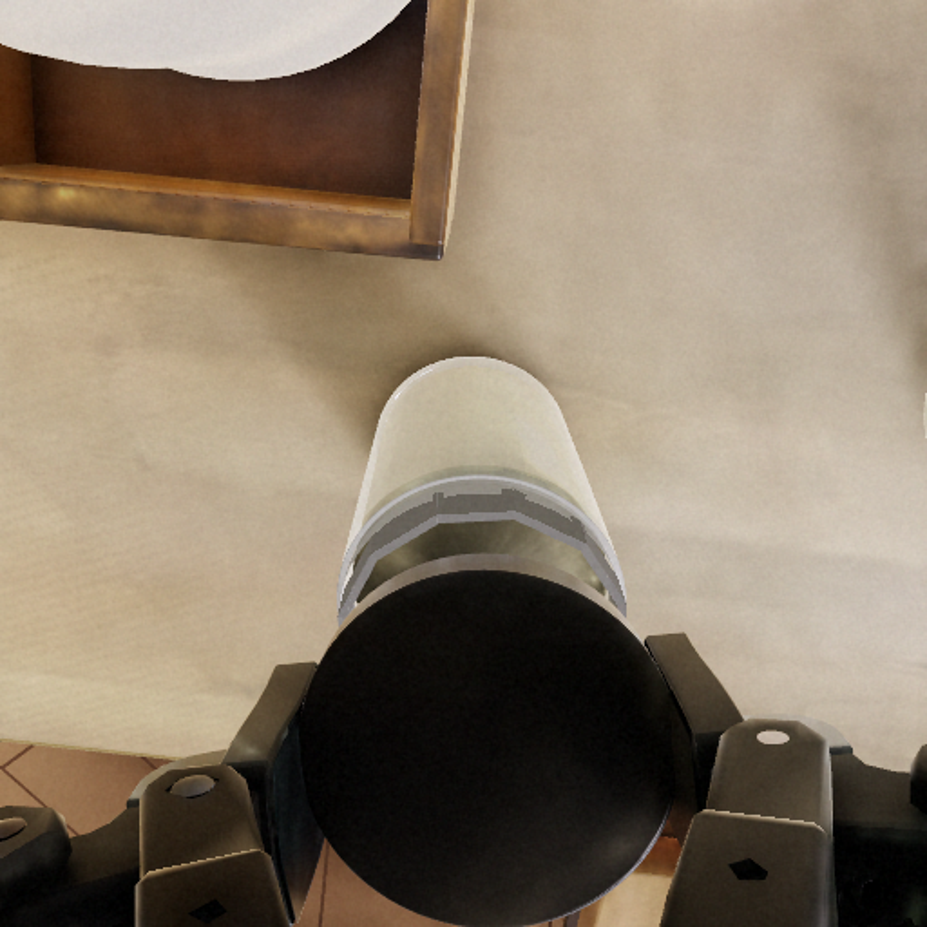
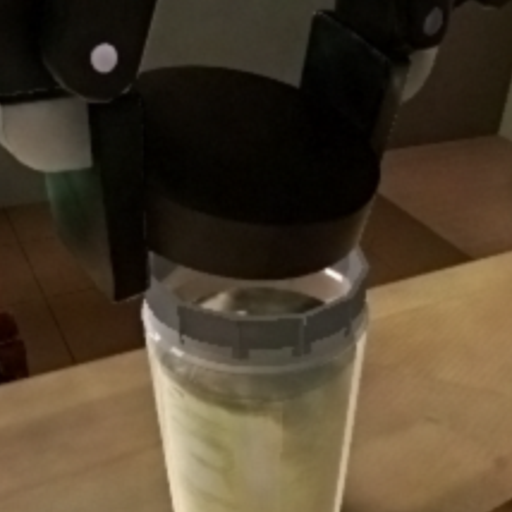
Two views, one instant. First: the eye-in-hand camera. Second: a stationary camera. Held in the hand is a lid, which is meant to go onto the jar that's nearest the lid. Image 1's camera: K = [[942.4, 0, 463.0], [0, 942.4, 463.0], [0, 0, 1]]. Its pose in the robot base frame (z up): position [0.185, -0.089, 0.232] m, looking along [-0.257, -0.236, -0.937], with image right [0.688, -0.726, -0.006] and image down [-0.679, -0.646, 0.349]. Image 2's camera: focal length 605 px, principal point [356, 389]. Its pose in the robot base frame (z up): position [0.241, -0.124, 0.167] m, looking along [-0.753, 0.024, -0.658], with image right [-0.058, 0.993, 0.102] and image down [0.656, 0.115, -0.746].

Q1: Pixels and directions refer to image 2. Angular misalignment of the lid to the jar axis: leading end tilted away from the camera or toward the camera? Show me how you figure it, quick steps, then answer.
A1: If it were straight, the lid would be seen about 66° from end-on
It's seen about 54° from end-on
Its tail end leans 66 - 54 = 12° toward the camera, so its leading end points away from the camera
Answer: away
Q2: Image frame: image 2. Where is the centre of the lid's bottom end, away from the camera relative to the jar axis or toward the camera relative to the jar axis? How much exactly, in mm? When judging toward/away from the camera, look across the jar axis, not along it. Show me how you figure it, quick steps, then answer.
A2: Image 2: leading end at [237, 194], jar at [258, 256]
Image 1: leading end at [487, 720], jar at [482, 644]
Let g be the gap along the axis, d the offset away from image 2's camera, and s the offset to the right in image 2
s ≈ -4.0 mm
In image 2 it looks 12.0 mm out along the axis: 0.87 g + 0.49 d + 0.01 s = 12.0
In image 1 it looks 0.4 mm across the axis (right is positive): -0.56 d - 0.83 s = 0.4
Solving: g = 10.9 mm, d = 5.2 mm
Answer: away, 5.2 mm
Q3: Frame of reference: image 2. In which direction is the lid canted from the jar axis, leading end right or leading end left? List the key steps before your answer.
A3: Leading end at [237, 194]
10 mm back along its center line: [244, 149]
If it were straight, that would be at [236, 143]
The difference has a component of 7.6 px right
At about 5.4 px/mm, that's 7.6 / 5.4 = 1.4 mm
Its tail end leans asin(1.4 / 10) = 8° that way, so its leading end points left
Answer: left
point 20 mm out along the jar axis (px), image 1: [484, 721]
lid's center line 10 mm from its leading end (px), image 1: [487, 748]
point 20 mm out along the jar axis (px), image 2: [258, 159]
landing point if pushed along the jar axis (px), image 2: [239, 243]
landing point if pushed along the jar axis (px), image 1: [486, 679]
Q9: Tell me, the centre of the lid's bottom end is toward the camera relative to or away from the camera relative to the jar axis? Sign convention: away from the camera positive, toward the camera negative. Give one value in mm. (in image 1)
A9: 6.5
